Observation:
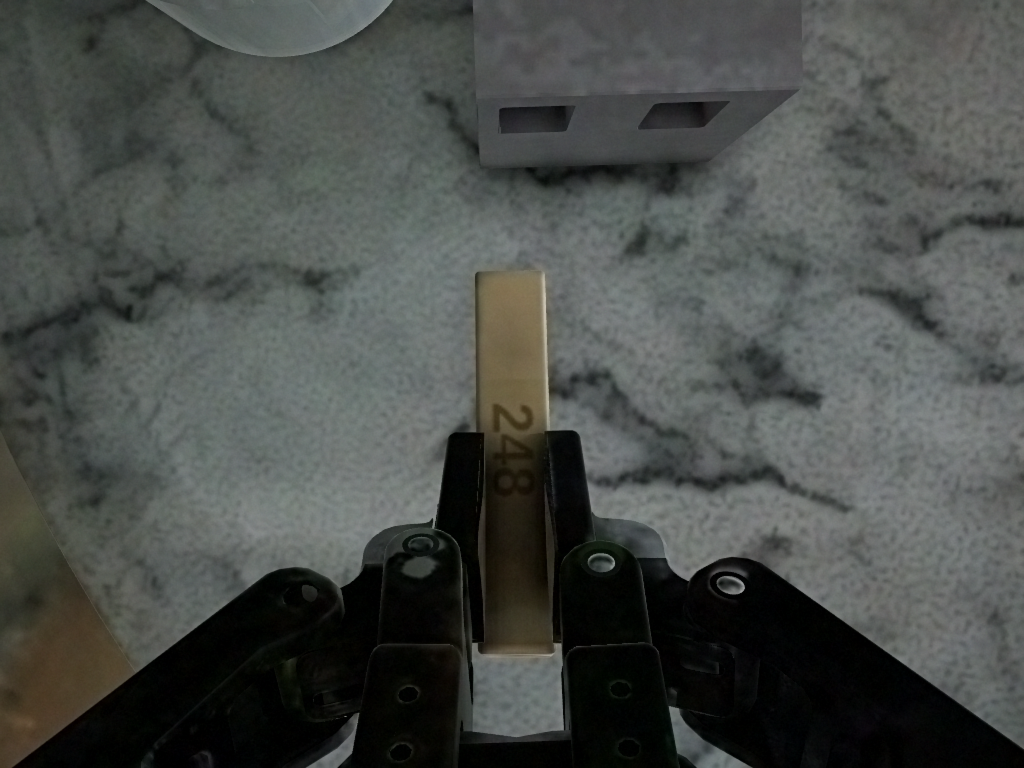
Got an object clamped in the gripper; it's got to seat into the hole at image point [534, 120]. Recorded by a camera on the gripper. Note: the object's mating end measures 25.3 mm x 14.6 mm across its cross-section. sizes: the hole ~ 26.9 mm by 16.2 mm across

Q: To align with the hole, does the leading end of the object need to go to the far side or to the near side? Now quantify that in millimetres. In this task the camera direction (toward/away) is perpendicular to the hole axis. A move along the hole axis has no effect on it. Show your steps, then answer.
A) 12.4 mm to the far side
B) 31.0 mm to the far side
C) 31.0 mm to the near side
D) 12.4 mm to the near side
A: Leading end at (510,292), hole at (534,120)
Gap along the axis ≈ 39.0 mm
Pushed straight in, it lands at (504,108)
Its miss has a component of 12.6 px to the near side
Scale that way ≈ 1.02 px/mm
Offset = 12.6 / 1.02 = 12.4 mm
So: A
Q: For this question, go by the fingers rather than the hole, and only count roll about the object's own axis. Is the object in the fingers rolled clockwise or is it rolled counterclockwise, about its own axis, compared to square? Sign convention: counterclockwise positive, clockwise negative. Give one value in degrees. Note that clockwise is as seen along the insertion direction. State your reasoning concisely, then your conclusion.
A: Across its leading end, its midline runs from (477,293) to (543,292)
Square in the fingers, that would run from (477,293) to (543,292)
So it's rolled about 0°
So: 0
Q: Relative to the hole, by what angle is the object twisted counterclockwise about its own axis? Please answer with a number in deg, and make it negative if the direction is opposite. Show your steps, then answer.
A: Across its leading end, its midline runs from (477,293) to (543,292)
Matched to the hole, that would run from (477,292) to (543,292)
So it's rolled about 2° counterclockwise
So: 2
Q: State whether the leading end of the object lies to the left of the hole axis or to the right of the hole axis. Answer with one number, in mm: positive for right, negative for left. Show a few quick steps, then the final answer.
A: Leading end at (510,292), hole at (534,120)
Gap along the axis ≈ 39.0 mm
Pushed straight in, it lands at (504,108)
Its miss has a component of 29.9 px left
Scale that way ≈ 4.57 px/mm
Offset = 29.9 / 4.57 = 6.5 mm
So: -6.5
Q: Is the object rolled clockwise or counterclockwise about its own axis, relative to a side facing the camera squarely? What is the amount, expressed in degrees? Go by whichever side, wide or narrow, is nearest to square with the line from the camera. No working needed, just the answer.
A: Counterclockwise, 1°
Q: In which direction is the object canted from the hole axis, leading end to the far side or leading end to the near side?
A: Far side
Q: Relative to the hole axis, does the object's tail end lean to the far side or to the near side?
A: Near side
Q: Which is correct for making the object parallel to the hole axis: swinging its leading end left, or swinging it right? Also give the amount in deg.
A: Left, 1°
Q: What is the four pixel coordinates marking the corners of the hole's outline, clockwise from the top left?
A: (499,107), (576,105), (565,131), (498,133)
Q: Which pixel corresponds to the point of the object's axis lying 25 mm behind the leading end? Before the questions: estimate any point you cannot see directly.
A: (511,404)
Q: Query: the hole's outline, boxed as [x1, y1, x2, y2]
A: [498, 105, 576, 133]
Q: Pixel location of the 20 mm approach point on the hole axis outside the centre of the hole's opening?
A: (537,209)
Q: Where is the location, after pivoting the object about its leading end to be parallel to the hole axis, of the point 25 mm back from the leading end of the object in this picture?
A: (514,409)
